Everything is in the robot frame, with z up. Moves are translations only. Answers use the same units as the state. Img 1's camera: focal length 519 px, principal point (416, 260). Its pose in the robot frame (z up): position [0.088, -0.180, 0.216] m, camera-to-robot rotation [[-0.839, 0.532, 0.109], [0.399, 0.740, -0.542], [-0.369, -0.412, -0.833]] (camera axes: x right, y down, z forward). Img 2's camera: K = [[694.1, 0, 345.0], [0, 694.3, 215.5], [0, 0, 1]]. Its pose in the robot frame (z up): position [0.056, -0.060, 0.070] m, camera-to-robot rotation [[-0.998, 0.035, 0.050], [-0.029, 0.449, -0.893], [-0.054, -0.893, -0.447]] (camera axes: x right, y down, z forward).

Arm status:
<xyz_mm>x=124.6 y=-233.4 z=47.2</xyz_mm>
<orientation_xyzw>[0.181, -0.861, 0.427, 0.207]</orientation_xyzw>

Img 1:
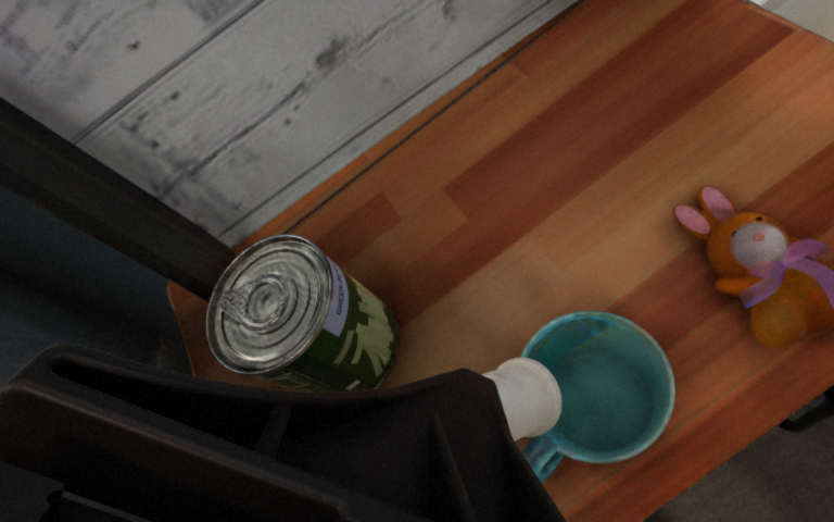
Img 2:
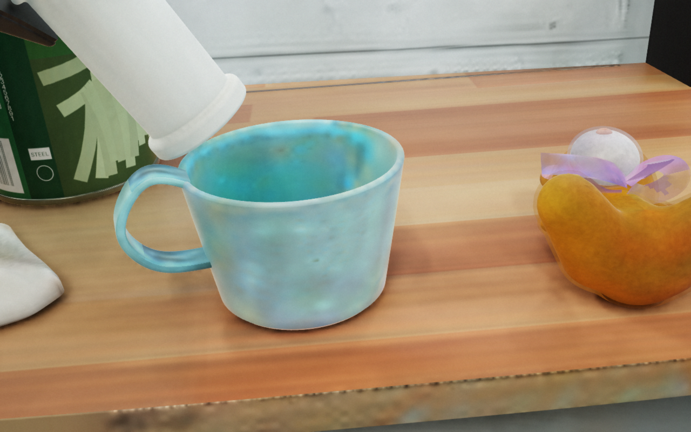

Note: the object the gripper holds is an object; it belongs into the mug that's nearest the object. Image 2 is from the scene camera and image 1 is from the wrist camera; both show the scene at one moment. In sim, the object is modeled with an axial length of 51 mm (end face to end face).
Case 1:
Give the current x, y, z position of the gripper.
x=124.6 y=-233.4 z=47.2
